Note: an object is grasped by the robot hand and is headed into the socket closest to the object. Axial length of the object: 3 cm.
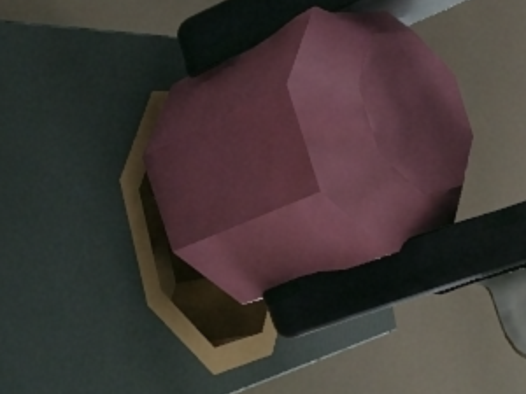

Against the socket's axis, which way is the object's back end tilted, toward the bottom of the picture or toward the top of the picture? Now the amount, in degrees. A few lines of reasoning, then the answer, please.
Leading end at [238, 190]
30 mm back along its center line: [418, 111]
If it were straight, that would be at [456, 139]
The difference has a component of 34.0 px toward the top of the picture
At about 9.03 px/mm, that's 34.0 / 9.03 = 3.8 mm
Its back end leans asin(3.8 / 30) = 7° that way, so its leading end points toward the bottom of the picture
=> 7 deg up

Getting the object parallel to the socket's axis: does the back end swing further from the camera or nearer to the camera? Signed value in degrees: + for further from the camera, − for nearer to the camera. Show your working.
If it were straight, the object would be seen about 59° from end-on
It's seen about 46° from end-on
Its back end leans 59 - 46 = 13° nearer to the camera, so its leading end points further from the camera
=> 13

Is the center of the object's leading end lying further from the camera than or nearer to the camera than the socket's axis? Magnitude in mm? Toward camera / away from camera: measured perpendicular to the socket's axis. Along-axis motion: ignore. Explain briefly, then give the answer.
Leading end at [238, 190], socket at [215, 229]
Gap along the axis ≈ 5.9 mm
Pushed straight in, it lands at [200, 198]
Its miss has a component of 7.6 px nearer to the camera
Scale that way ≈ 4.18 px/mm
Offset = 7.6 / 4.18 = 1.8 mm
=> 1.8 mm nearer
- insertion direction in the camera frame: [-0.88, 0.13, 0.45]
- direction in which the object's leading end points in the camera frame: [-0.73, 0.19, 0.66]
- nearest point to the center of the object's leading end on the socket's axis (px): [253, 221]
